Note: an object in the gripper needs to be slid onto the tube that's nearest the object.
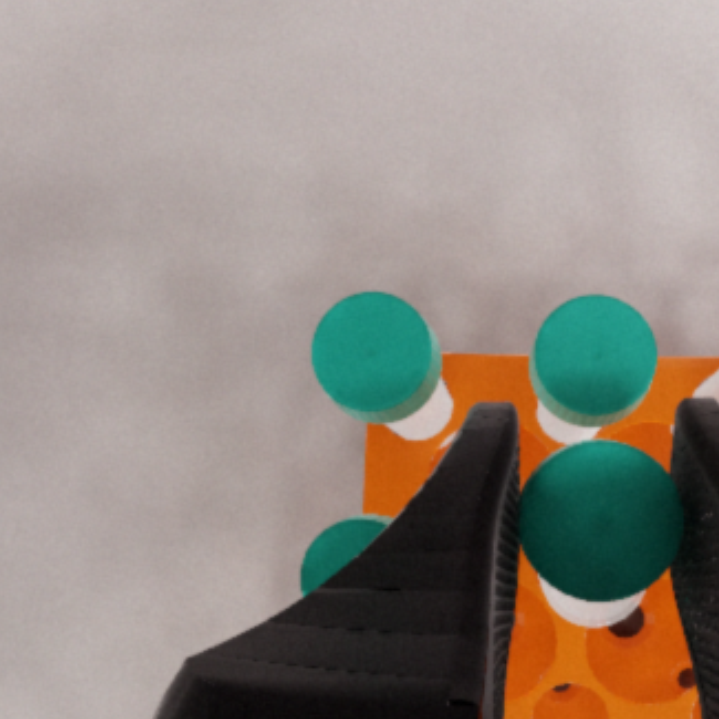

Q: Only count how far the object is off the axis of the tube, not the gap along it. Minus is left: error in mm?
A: -1.3 mm

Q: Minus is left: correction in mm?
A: 1.3 mm

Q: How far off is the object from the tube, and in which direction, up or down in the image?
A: 8.8 mm up

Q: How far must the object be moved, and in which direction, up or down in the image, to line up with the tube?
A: 8.8 mm down

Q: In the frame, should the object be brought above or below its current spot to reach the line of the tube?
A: Below
